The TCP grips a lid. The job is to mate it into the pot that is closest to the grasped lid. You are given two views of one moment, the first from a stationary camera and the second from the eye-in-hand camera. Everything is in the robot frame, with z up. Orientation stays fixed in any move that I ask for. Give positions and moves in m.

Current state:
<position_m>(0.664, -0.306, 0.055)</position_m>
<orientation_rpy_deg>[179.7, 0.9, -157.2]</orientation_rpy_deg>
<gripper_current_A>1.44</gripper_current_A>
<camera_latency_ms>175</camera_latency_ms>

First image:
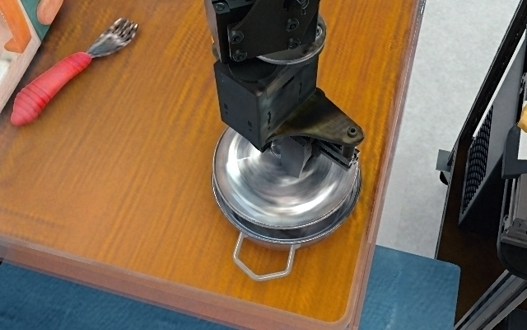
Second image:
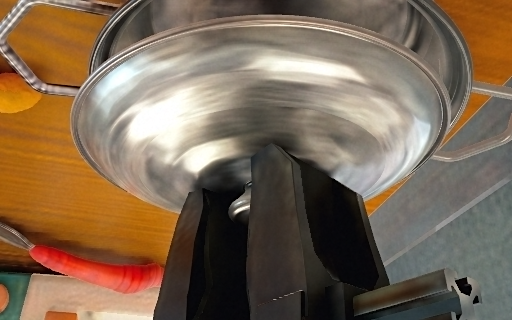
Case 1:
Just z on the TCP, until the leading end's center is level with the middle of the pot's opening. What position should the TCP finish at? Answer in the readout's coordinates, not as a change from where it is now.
(0.664, -0.306, 0.046)

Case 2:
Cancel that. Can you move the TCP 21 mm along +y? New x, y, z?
(0.664, -0.285, 0.055)
